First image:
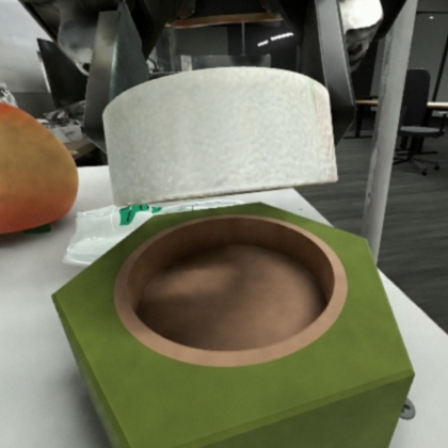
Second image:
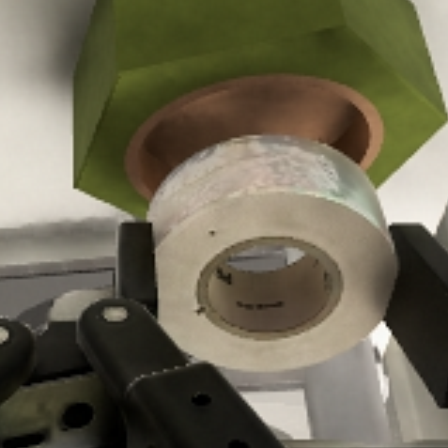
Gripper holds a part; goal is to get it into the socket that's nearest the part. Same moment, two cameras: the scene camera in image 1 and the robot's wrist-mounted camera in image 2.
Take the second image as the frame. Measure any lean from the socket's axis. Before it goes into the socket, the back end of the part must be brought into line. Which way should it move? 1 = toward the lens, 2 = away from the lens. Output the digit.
2
